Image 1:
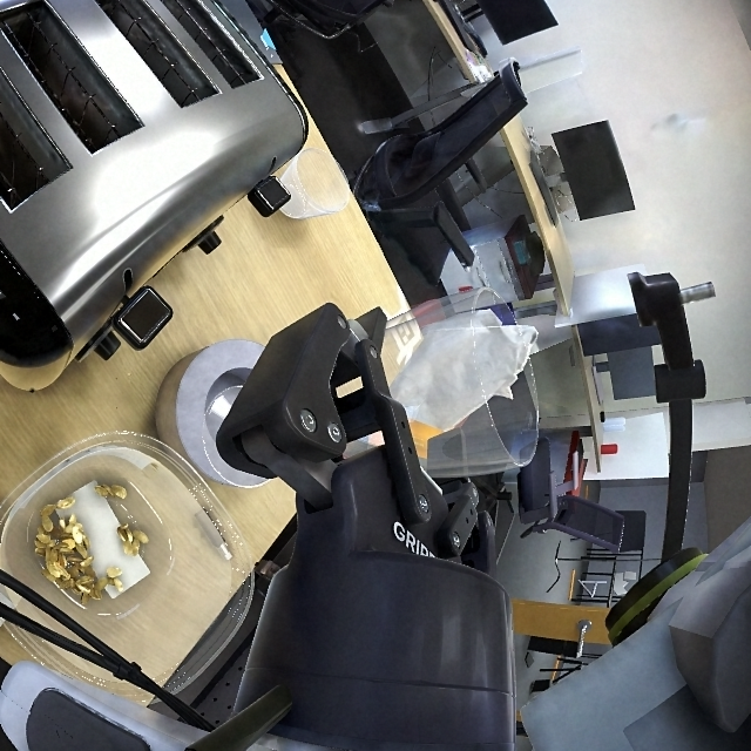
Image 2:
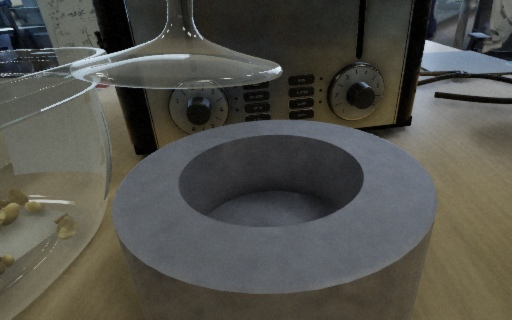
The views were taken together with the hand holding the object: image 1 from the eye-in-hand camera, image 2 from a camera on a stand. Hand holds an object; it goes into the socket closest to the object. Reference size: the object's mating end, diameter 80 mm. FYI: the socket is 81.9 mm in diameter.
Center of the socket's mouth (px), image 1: (245, 412)
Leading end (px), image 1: (247, 436)
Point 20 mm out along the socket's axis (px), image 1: (256, 411)
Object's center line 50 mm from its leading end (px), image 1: (286, 428)
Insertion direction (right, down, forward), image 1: [-0.77, 0.11, 0.63]
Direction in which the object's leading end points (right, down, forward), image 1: [-0.77, 0.22, 0.60]
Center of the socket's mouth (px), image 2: (269, 169)
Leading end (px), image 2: (183, 71)
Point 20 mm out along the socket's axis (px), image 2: (267, 128)
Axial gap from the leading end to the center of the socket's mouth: 45.3 mm
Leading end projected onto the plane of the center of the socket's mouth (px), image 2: (199, 169)
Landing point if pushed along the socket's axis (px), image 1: (220, 435)
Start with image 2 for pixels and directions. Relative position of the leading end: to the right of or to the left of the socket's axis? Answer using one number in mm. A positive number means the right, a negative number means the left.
-32.0
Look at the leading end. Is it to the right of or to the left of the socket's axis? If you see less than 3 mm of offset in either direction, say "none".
Left
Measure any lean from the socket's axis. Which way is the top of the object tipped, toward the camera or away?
away
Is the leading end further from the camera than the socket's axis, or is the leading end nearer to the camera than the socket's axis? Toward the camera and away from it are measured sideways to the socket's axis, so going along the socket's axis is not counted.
Further
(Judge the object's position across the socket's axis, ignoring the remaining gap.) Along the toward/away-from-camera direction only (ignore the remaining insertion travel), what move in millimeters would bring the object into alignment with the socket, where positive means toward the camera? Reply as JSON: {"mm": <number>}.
{"mm": 7.5}
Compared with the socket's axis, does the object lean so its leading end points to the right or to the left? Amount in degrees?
Left, 6°
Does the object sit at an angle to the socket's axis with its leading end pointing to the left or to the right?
Left
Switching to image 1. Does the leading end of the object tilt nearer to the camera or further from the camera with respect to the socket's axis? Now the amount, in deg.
Nearer, 1°
